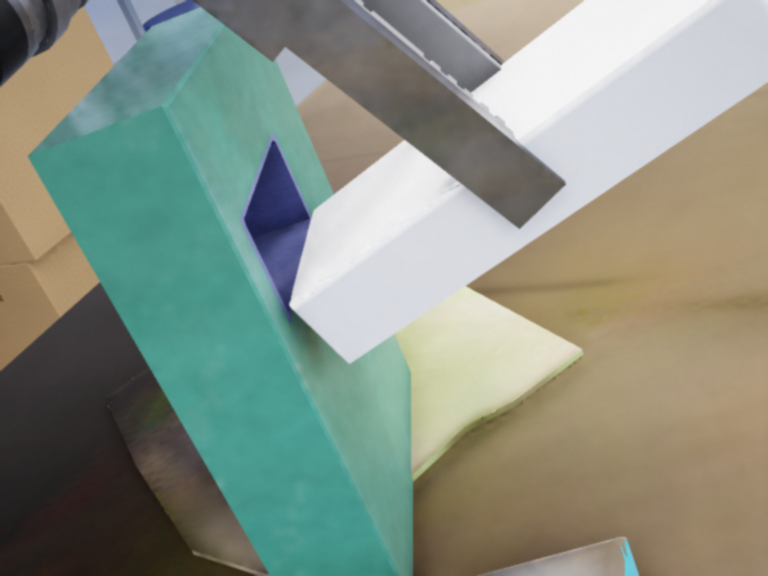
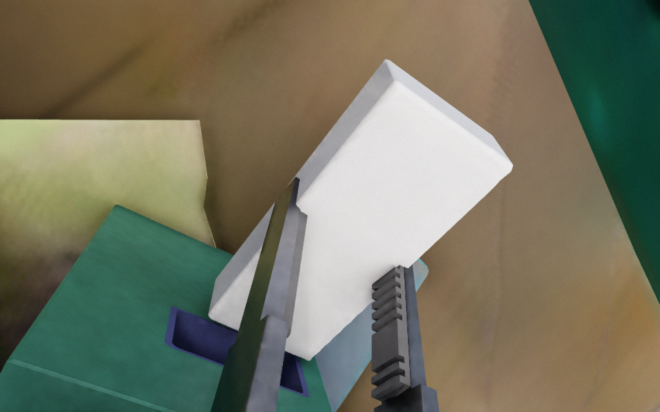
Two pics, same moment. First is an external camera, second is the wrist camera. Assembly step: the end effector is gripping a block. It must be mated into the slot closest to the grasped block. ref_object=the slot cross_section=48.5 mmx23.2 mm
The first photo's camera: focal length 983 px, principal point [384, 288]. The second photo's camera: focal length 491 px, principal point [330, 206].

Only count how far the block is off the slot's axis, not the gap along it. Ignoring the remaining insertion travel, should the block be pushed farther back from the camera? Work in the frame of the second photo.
No.
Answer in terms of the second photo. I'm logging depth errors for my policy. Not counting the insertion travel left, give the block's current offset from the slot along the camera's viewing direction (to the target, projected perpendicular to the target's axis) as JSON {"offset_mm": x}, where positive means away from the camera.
{"offset_mm": 16.9}
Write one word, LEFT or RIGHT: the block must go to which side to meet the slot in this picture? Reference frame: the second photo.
LEFT
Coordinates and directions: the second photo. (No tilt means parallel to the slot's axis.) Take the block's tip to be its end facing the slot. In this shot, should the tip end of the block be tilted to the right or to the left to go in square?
It should be tilted to the right.
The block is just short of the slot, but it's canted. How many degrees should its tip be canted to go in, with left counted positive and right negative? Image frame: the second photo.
-9°
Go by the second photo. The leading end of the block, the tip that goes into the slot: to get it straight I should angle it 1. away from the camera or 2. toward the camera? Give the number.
2
